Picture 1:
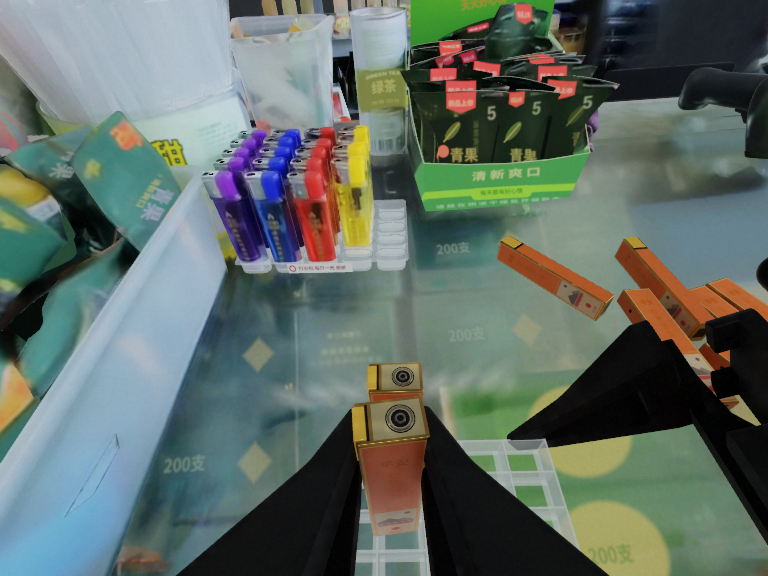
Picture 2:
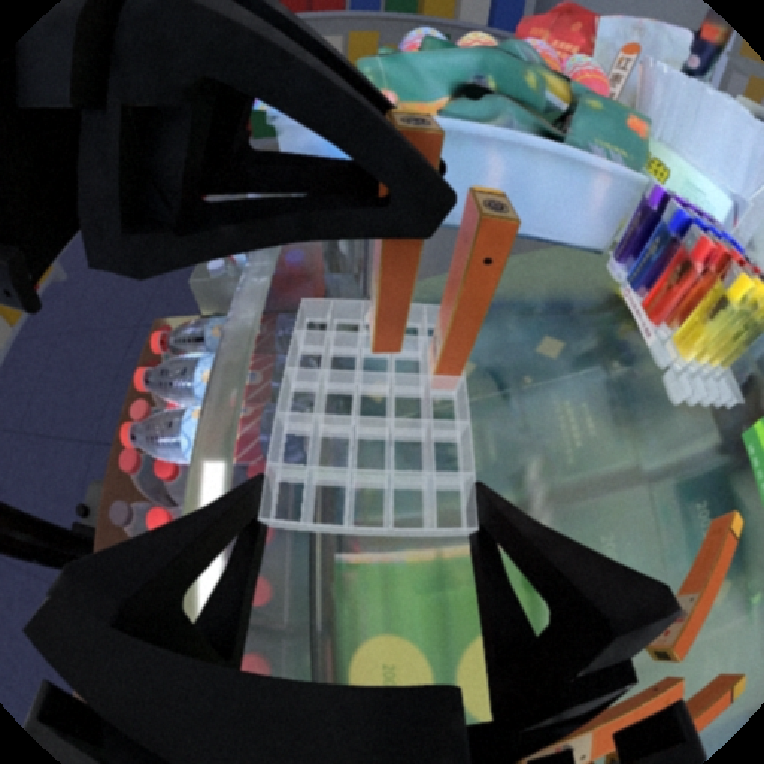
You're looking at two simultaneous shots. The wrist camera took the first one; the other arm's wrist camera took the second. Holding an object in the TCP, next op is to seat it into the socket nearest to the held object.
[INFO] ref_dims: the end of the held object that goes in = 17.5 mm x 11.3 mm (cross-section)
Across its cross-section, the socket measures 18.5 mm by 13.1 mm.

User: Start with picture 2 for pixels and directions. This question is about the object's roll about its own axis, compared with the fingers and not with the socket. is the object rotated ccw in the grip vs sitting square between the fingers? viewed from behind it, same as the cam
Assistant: yes
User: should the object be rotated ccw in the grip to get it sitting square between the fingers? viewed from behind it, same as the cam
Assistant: no
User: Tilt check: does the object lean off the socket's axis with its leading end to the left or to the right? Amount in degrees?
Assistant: left, 1.2°
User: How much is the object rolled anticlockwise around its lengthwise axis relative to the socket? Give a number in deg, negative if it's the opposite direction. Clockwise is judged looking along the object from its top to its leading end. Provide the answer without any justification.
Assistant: 6.5
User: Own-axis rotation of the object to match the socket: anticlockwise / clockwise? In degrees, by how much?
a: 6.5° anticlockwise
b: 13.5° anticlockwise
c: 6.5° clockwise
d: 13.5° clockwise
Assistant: c
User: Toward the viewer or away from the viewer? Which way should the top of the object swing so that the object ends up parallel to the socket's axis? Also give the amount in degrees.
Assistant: away, 0.7°
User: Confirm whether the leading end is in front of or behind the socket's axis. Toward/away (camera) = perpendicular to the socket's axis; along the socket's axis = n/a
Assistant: behind
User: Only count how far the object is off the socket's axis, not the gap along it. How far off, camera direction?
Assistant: 3 mm too far from the camera.
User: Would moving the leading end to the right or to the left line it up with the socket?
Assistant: left
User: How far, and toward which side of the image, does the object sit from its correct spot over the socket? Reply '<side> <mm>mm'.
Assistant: right 3mm
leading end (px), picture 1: (394,517)
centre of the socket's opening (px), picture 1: (401,529)
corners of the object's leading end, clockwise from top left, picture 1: (370,504), (413,498), (418,530), (373,537)
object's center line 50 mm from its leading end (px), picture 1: (392,468)
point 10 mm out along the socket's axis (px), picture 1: (401,523)
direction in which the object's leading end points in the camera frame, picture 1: [0.03, 0.72, 0.69]
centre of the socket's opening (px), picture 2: (376,352)
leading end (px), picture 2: (384,335)
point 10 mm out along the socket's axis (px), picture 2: (377,335)
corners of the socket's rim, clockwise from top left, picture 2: (361,333), (392,335), (392,372), (358,370)
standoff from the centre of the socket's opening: 7 mm
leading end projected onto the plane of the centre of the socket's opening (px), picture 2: (383,347)
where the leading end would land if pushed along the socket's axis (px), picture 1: (394,522)
